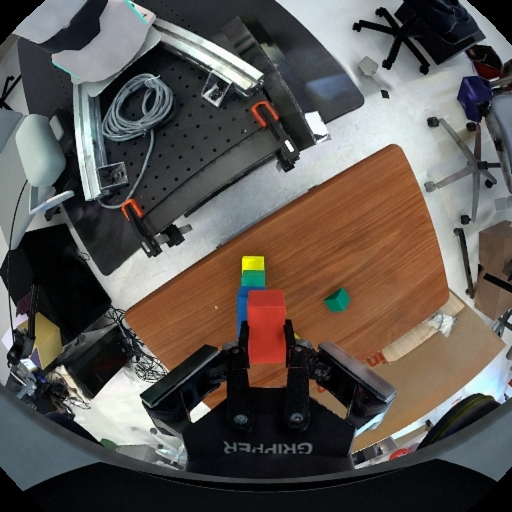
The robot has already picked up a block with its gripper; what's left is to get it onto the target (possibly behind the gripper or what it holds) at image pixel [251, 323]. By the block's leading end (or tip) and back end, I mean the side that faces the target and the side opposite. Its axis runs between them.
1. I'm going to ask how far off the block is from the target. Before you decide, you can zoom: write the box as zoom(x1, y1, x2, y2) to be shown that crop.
zoom(180, 240, 320, 380)
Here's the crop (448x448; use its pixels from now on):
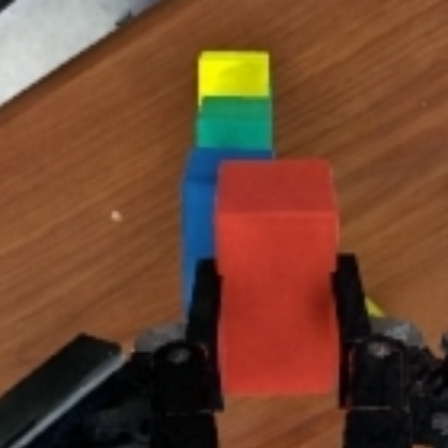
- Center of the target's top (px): [227, 268]
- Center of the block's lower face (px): [275, 250]
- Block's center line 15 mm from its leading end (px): [276, 281]
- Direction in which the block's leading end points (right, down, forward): [0.03, -0.32, 0.95]
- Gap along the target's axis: 17.7 mm
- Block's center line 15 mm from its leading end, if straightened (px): [276, 278]
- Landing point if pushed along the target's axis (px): [275, 221]

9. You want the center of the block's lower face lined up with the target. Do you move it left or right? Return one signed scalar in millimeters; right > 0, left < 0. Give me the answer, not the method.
-14.3

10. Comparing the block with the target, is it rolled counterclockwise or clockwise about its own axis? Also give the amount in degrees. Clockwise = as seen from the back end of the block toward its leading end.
3° counterclockwise

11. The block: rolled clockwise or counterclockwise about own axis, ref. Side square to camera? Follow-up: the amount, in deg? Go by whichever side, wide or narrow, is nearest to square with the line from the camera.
0°

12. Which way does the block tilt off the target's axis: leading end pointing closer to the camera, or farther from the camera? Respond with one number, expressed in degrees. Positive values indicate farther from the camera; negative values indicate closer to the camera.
-3

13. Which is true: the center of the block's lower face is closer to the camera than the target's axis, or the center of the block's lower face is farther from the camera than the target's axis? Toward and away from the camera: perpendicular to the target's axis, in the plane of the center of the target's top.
Closer

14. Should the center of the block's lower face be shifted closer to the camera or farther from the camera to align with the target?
Farther
